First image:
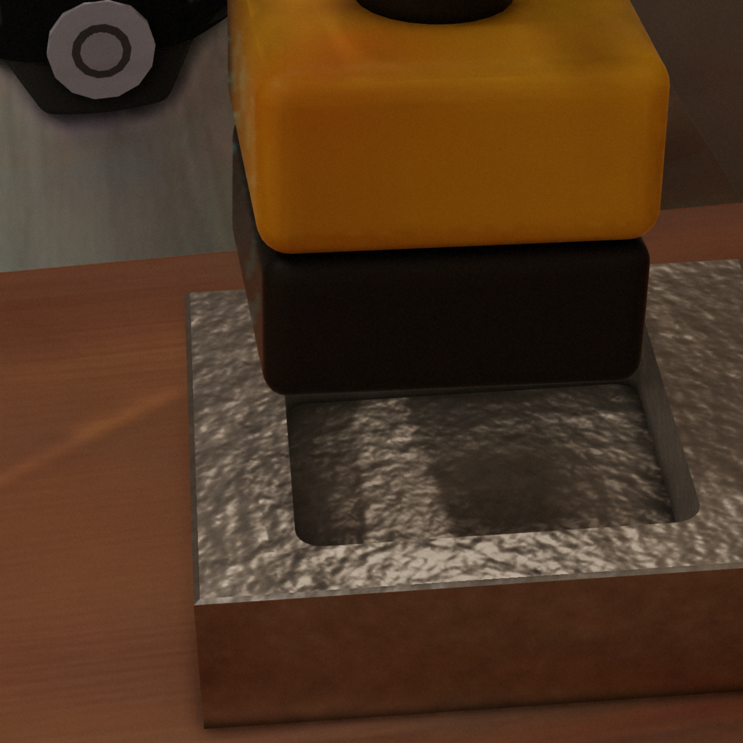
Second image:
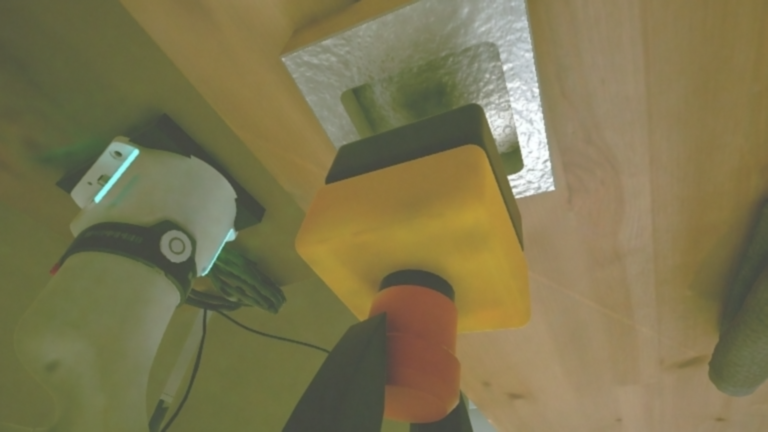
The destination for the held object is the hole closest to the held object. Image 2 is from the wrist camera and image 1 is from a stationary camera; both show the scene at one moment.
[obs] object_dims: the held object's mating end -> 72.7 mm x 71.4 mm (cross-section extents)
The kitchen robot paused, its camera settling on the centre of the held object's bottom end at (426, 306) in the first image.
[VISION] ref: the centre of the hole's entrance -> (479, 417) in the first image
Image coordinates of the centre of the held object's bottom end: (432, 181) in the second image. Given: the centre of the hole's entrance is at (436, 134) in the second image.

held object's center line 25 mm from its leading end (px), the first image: (432, 192)
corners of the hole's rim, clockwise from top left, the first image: (277, 326), (639, 304), (706, 520), (296, 548)
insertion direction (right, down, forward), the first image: [0.02, 0.83, 0.56]
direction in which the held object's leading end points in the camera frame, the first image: [-0.03, 0.87, 0.49]
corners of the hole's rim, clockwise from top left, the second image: (336, 93), (495, 36), (525, 171), (395, 202)
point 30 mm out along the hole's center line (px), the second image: (436, 172)
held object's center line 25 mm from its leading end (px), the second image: (426, 216)
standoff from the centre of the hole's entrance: 24.2 mm
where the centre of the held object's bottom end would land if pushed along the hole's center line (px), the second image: (432, 152)
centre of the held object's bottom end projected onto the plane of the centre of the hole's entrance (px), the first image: (427, 406)

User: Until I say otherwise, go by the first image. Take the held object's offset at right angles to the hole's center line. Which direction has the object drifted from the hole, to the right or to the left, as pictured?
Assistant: It has drifted to the left.

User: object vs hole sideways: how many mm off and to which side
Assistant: 10.5 mm, left

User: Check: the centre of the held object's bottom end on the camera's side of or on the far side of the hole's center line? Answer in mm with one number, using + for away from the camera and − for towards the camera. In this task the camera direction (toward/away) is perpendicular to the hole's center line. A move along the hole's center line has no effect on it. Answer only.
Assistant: 4.3

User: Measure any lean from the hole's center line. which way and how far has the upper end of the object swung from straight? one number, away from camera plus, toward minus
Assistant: +5°

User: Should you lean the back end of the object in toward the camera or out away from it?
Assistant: toward

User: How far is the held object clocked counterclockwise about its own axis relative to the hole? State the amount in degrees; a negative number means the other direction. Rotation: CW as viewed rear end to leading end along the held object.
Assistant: 4

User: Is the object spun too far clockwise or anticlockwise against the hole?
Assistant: anticlockwise

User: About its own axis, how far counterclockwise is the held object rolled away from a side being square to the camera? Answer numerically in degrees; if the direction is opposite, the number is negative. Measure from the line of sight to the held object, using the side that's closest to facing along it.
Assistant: 11

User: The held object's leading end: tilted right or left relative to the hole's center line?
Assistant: left

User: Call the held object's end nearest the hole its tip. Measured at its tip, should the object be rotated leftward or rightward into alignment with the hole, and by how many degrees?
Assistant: Rightward, 3°

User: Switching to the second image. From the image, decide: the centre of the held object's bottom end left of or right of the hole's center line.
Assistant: left

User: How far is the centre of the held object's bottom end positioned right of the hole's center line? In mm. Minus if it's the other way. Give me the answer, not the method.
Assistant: -2.0
